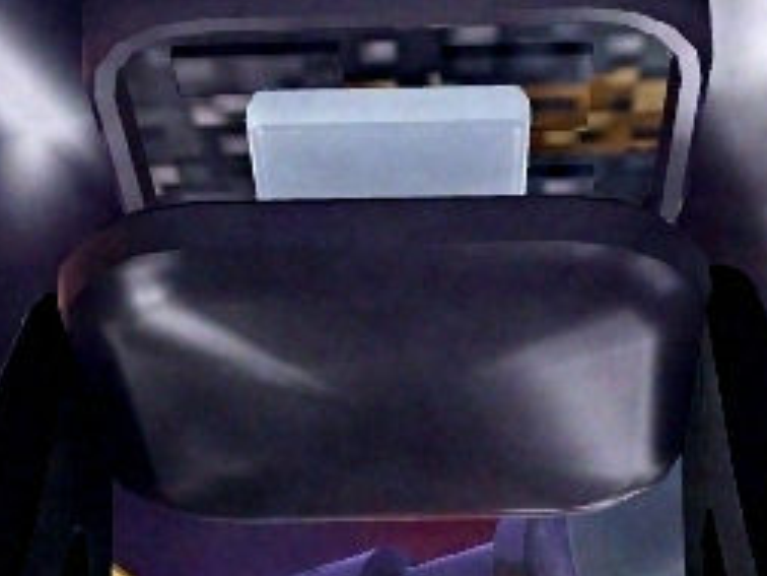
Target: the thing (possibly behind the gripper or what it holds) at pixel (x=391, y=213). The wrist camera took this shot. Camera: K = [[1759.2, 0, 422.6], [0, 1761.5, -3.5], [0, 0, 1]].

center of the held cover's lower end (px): x=388, y=354
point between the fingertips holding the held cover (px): x=388, y=306
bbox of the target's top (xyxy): [241, 119, 534, 296]
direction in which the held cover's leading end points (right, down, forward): [-0.01, -0.71, 0.71]
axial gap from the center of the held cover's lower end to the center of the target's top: 12.7 mm
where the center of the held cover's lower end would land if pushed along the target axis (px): x=387, y=198
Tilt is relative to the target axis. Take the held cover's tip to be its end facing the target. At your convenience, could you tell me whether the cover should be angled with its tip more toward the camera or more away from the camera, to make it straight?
Toward
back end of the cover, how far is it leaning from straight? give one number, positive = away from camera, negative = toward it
-6°
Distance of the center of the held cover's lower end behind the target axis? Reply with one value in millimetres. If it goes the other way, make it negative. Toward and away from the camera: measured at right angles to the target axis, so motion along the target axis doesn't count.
-2.2
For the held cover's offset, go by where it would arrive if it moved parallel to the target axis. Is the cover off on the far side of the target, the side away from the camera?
No
